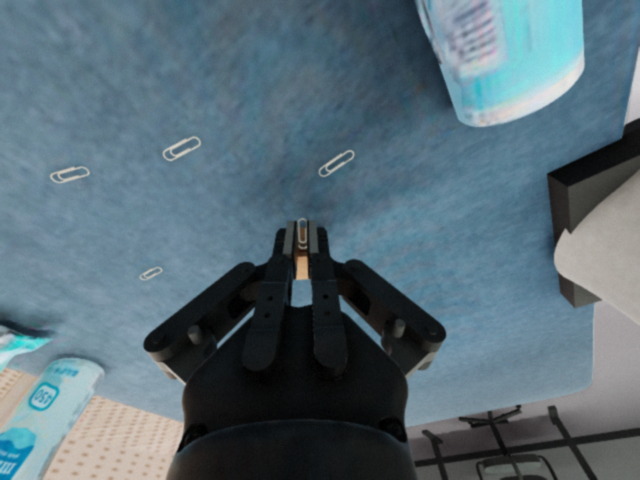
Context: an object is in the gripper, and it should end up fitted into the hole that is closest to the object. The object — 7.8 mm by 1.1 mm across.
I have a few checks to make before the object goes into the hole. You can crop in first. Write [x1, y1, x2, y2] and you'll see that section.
[260, 180, 360, 280]
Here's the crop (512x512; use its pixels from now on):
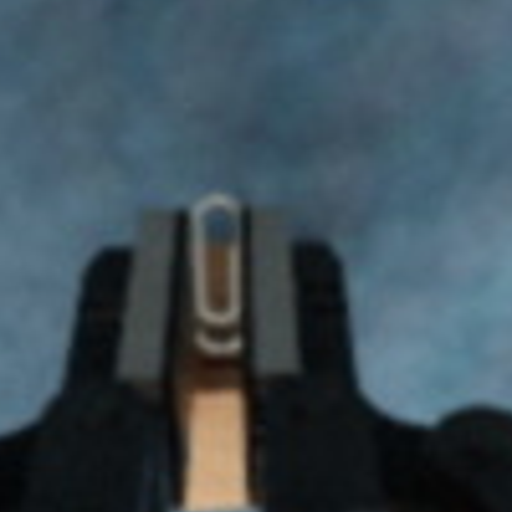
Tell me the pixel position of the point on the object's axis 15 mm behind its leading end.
[218, 274]
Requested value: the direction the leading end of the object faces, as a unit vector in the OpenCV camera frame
[0.00, 0.75, 0.66]
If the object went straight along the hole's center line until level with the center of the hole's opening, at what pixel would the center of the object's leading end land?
[222, 352]
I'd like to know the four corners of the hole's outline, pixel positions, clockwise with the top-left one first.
[193, 359], [253, 357], [253, 367], [193, 369]
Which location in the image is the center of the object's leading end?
[222, 351]
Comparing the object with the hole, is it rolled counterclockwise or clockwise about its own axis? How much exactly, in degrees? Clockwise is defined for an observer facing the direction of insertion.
Can't tell exactly from this view: somewhere between 15 degrees clockwise and 19 degrees counterclockwise. I'd look again from closer, or from another side.
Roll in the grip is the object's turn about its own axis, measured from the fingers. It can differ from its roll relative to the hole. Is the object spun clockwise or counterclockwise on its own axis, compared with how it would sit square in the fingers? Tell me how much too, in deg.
Hard to tell from this view: somewhere between 21 degrees clockwise and 13 degrees counterclockwise. I'd look again from closer, or from another side.
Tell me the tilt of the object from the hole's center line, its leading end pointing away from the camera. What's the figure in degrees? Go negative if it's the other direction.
2
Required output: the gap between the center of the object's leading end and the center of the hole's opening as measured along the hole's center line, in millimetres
0.2
